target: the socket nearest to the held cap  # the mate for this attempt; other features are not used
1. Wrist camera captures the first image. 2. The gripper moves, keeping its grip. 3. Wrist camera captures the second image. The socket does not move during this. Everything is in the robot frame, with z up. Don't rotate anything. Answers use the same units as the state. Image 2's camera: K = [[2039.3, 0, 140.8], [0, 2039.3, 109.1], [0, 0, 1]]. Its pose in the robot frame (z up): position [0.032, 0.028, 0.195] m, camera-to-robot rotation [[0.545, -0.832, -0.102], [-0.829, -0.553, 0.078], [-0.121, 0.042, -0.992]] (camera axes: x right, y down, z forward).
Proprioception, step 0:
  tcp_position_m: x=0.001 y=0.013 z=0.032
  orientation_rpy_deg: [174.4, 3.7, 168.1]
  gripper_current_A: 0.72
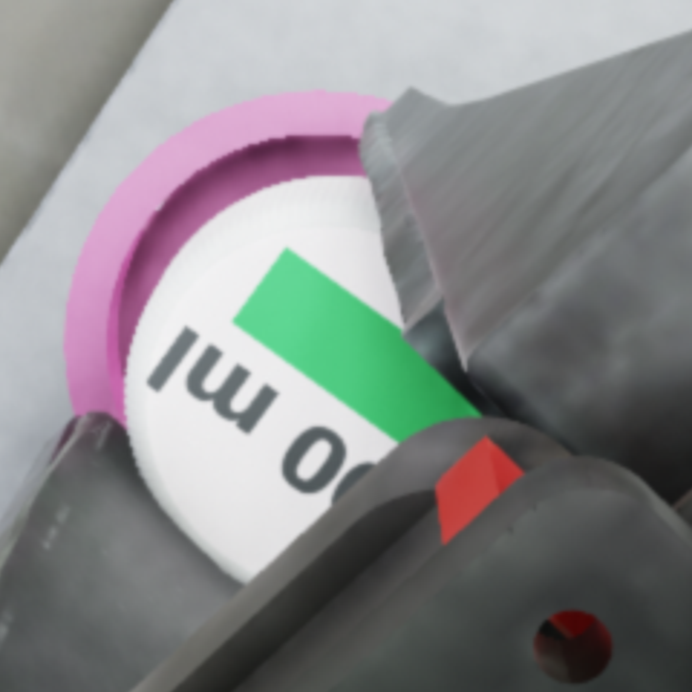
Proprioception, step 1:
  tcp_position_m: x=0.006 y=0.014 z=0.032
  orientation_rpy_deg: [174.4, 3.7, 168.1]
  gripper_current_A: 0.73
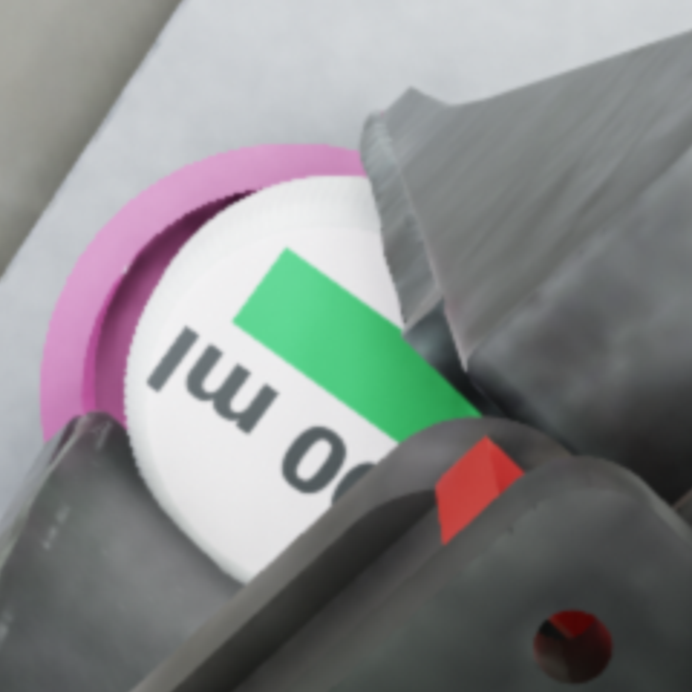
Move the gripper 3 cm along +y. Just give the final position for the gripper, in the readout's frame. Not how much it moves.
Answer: x=0.006 y=0.044 z=0.032
